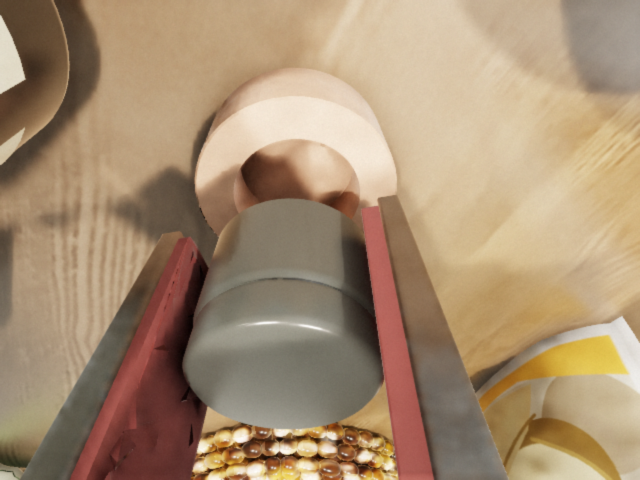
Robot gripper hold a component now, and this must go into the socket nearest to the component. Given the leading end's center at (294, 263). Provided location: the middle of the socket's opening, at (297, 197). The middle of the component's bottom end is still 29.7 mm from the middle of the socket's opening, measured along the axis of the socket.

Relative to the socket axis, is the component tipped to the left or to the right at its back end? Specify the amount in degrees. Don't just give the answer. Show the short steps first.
Leading end at (294, 263)
20 mm back along its center line: (287, 347)
If it were straight, that would be at (293, 347)
The difference has a component of 6.6 px to the left
At about 6.18 px/mm, that's 6.6 / 6.18 = 1.1 mm
Its back end leans asin(1.1 / 20) = 3° that way, so its leading end points to the right
Answer: 3° left
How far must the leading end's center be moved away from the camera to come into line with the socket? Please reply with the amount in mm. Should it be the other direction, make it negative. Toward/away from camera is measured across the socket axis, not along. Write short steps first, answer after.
Leading end at (294, 263), socket at (297, 197)
Gap along the axis ≈ 29.7 mm
Pushed straight in, it lands at (294, 185)
Its miss has a component of 12.4 px nearer to the camera
Scale that way ≈ 3.2 px/mm
Offset = 12.4 / 3.2 = 3.9 mm
Answer: 3.9
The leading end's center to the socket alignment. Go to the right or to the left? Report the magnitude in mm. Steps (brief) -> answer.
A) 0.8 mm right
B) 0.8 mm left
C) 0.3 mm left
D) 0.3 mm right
Leading end at (294, 263), socket at (297, 197)
Gap along the axis ≈ 29.7 mm
Pushed straight in, it lands at (294, 185)
Its miss has a component of 3.2 px to the left
Scale that way ≈ 3.78 px/mm
Offset = 3.2 / 3.78 = 0.8 mm
Answer: A
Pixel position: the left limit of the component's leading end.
(216, 260)
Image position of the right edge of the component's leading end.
(370, 265)
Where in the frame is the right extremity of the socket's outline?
(359, 198)
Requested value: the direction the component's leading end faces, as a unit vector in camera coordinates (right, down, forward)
[0.00, -0.64, 0.77]
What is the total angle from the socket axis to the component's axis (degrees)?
3
